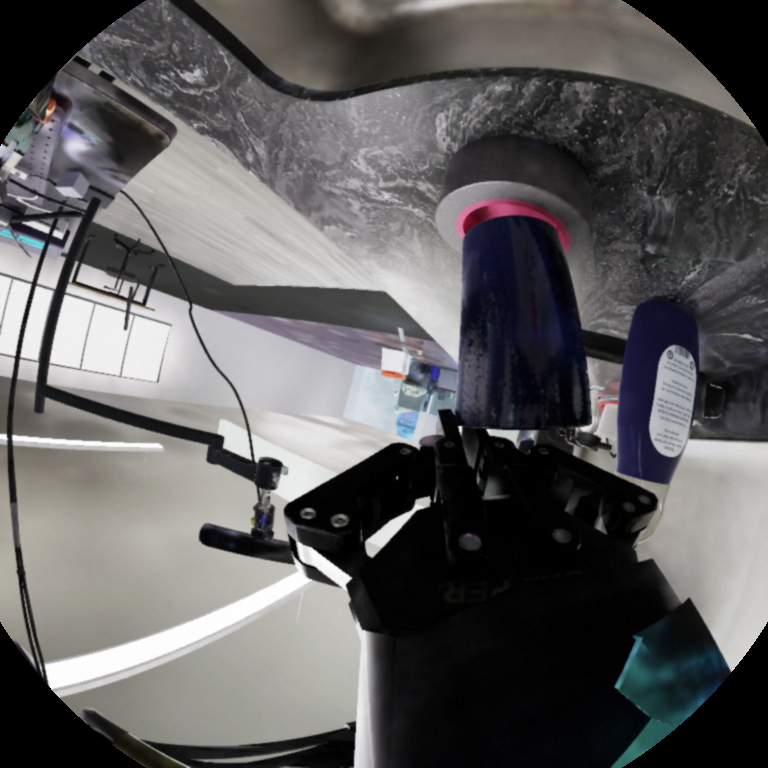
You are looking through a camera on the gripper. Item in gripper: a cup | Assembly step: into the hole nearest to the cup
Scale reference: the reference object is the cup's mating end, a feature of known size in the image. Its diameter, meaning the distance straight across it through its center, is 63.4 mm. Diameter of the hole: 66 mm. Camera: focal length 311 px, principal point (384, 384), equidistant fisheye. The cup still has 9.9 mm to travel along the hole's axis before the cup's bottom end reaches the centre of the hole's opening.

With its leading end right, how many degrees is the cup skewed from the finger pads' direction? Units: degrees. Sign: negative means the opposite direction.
-2

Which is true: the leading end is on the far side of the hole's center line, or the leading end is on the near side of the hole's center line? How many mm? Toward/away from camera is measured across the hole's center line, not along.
10 mm to the near side
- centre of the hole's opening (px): (513, 236)
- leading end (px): (511, 240)
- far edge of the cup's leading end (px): (507, 260)
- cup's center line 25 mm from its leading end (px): (516, 278)
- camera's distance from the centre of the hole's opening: 21.1 cm
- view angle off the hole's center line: 57°
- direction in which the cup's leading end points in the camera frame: [0.01, -1.00, 0.05]
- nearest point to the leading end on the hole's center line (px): (511, 249)
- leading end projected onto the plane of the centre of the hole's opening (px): (512, 227)
